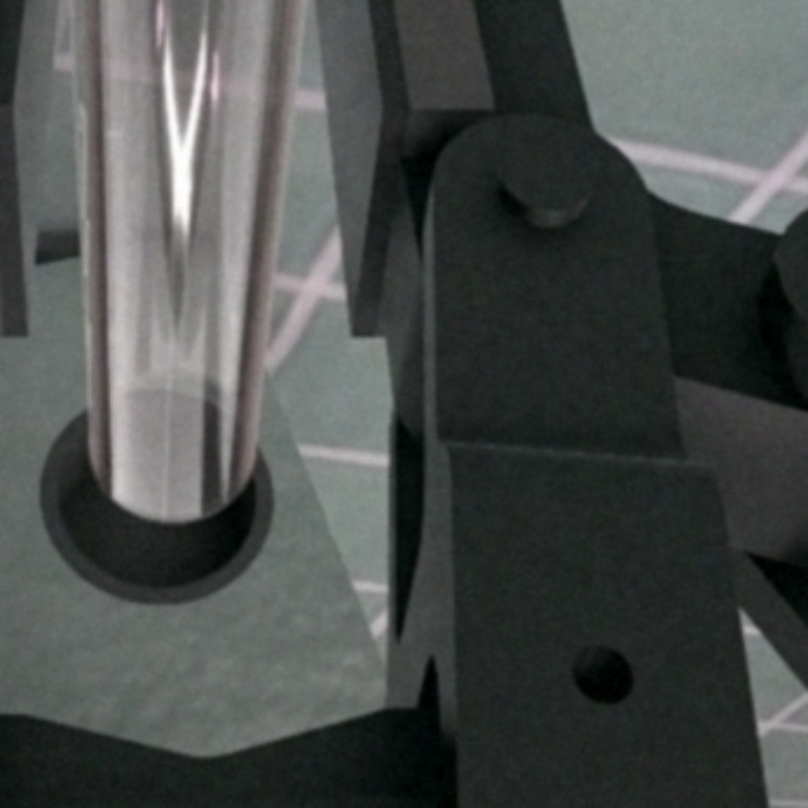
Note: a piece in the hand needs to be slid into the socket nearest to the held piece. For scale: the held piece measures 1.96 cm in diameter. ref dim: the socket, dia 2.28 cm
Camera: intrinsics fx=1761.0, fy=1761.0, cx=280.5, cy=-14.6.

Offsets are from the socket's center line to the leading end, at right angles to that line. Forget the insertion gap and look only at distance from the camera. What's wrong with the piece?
Too far from the camera.
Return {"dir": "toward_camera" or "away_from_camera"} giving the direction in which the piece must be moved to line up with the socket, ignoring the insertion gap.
{"dir": "toward_camera"}
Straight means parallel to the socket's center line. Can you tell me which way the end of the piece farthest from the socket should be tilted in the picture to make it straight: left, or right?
Right
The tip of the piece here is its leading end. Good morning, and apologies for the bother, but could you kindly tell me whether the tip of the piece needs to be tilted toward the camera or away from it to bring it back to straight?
Toward
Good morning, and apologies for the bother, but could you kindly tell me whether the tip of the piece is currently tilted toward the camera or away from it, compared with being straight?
Away
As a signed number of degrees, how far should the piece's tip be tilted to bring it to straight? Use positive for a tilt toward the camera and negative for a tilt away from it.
+5°
